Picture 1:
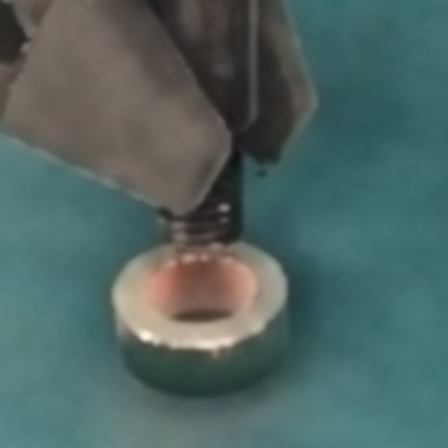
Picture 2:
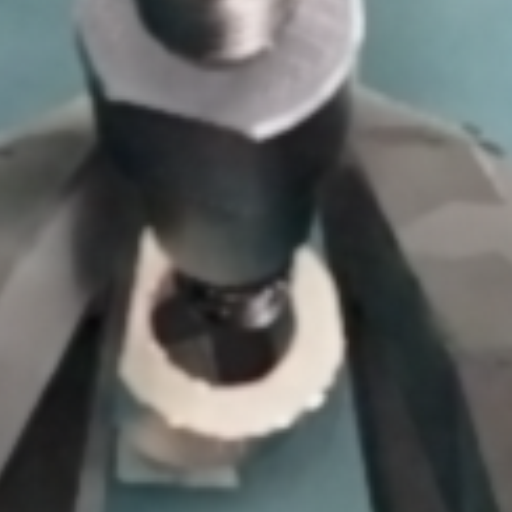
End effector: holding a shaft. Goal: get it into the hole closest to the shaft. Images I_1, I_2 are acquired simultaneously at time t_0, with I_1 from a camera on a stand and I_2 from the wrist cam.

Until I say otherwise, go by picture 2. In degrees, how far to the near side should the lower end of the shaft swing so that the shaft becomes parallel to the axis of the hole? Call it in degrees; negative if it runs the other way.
11
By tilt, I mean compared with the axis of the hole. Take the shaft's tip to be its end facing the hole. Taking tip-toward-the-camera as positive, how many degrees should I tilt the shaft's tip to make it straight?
11 degrees
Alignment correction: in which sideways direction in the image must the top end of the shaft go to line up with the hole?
Right
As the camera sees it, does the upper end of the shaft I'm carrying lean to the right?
No
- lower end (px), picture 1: (199, 242)
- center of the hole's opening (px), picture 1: (200, 289)
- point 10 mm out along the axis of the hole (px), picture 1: (196, 234)
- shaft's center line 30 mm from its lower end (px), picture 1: (196, 33)
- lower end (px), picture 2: (236, 279)
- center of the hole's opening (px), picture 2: (223, 317)
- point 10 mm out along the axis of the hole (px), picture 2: (243, 274)
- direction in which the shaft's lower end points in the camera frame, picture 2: [-0.05, 0.41, 0.91]
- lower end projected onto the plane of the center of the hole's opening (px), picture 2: (220, 315)
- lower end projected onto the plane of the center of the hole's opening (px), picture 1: (202, 288)
